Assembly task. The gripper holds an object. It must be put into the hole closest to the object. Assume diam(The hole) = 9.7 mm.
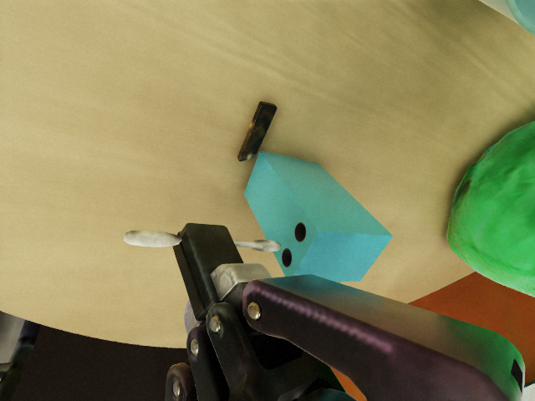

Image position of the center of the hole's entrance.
(286, 257)
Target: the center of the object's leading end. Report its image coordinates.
(279, 246)
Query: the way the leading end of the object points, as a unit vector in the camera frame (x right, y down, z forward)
[0.72, 0.16, 0.68]
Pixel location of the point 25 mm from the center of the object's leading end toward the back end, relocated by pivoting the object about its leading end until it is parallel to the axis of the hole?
(238, 245)
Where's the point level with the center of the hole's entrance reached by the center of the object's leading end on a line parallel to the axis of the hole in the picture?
(288, 246)
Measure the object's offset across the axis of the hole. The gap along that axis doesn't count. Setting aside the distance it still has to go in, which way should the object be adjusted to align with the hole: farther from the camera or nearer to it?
Farther
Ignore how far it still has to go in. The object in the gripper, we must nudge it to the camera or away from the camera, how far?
Away from the camera, 2.2 mm.
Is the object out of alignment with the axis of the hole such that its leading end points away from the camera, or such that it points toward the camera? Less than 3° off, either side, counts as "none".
Away
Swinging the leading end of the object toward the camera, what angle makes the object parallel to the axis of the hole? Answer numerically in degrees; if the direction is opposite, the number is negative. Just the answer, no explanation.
15
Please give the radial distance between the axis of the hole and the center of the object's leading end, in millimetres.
6.5 mm
